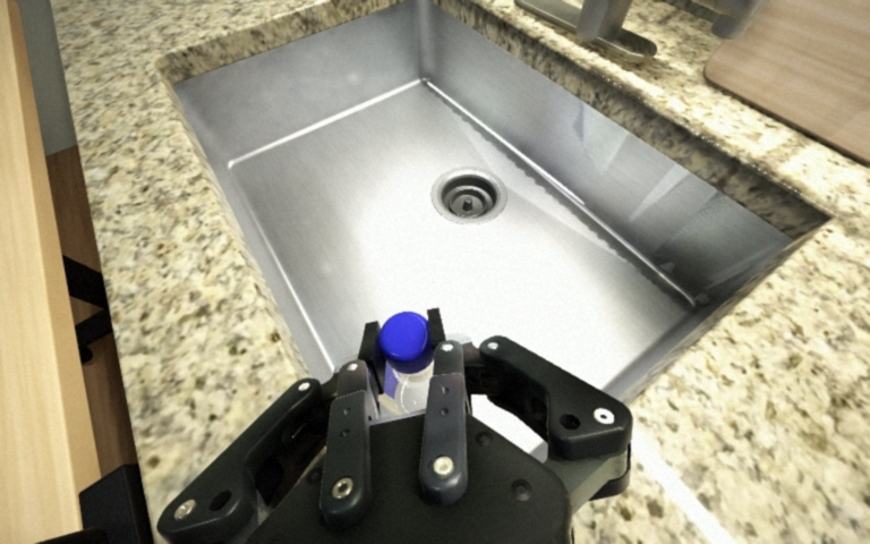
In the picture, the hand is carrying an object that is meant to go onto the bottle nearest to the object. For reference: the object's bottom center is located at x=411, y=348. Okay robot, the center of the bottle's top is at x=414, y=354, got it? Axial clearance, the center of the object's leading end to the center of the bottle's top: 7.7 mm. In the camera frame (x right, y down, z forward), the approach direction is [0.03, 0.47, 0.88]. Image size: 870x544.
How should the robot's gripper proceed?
Swing the object's tail end 4° right and 7° down in the image, pivoting on its bottom. Move the object 1 mm right and 2 mm down in the image. Then guide it straight on.
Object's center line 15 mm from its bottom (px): x=406, y=337
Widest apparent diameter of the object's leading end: 53 px
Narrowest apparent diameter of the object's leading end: 48 px
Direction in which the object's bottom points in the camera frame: [0.10, 0.58, 0.81]
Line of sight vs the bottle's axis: 14°
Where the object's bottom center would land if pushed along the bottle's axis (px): x=412, y=351
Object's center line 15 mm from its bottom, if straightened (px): x=408, y=340
